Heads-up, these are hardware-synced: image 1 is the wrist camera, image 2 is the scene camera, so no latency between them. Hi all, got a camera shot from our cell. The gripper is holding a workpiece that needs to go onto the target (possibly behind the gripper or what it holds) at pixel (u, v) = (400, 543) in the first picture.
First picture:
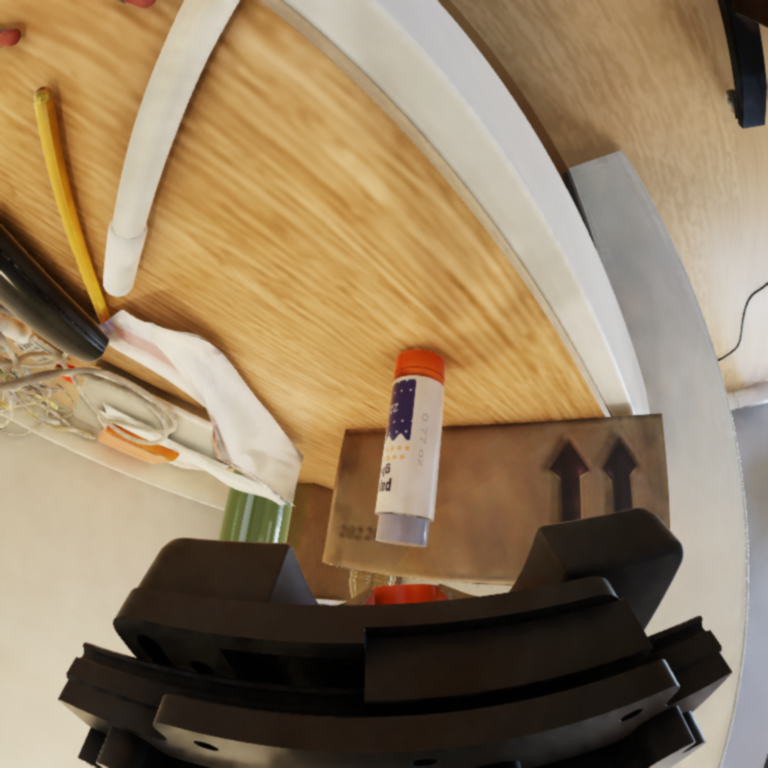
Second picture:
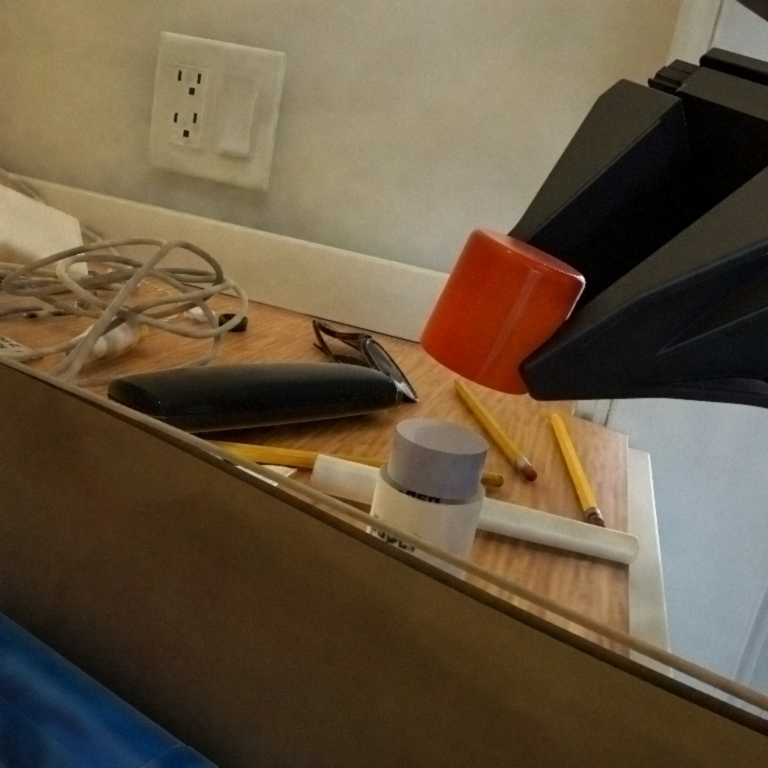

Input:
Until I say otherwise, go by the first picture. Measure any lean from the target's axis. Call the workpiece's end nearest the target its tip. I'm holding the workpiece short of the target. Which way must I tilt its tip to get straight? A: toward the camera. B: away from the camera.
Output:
A
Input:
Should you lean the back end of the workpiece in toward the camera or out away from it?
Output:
away
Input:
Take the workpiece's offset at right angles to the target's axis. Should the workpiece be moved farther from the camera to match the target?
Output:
Yes
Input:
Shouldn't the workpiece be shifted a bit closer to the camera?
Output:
No
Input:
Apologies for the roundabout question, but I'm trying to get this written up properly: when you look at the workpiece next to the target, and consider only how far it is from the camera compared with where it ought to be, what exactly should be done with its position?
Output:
Move it farther from the camera
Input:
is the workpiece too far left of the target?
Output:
no
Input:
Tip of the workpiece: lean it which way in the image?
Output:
Right
